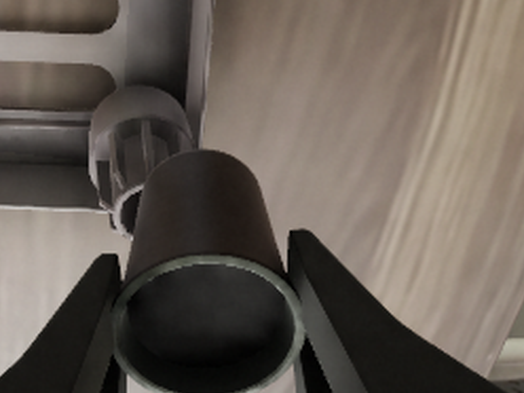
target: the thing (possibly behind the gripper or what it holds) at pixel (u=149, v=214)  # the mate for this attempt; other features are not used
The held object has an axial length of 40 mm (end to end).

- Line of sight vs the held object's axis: 29°
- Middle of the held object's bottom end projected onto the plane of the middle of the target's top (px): (198, 190)
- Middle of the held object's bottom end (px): (201, 200)

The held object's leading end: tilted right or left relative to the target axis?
Right

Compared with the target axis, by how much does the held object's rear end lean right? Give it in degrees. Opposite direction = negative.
-6

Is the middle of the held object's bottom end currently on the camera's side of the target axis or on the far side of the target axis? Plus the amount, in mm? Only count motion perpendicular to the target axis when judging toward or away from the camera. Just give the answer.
Camera's side, 3.1 mm
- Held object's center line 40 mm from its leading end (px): (207, 336)
